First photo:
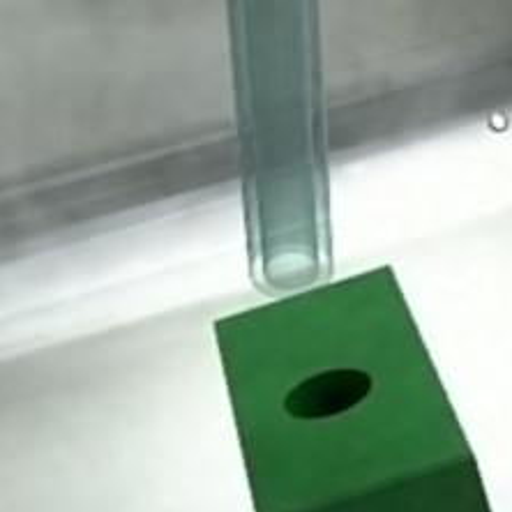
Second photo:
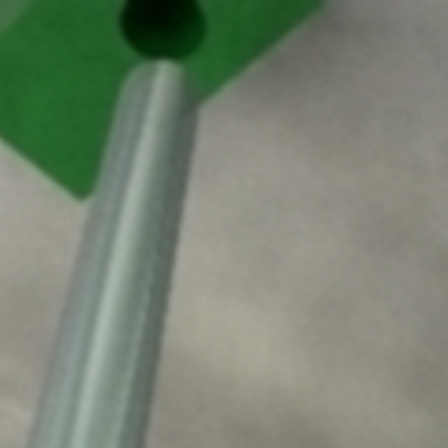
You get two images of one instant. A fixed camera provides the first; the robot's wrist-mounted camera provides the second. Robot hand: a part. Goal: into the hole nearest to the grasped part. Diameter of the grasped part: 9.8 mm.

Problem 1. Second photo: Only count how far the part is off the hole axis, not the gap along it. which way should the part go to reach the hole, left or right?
left
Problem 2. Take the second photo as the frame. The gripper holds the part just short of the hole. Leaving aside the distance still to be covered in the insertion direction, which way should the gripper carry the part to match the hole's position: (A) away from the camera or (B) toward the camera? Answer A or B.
A
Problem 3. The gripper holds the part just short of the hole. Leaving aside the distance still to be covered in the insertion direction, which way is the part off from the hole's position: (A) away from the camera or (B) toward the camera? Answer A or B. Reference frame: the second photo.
B
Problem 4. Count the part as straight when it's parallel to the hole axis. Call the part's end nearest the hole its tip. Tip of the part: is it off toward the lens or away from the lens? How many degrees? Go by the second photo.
Away from the lens, 21°
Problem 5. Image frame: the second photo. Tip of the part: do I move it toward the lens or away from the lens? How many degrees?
Toward the lens, 21°
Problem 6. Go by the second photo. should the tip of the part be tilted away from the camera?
no
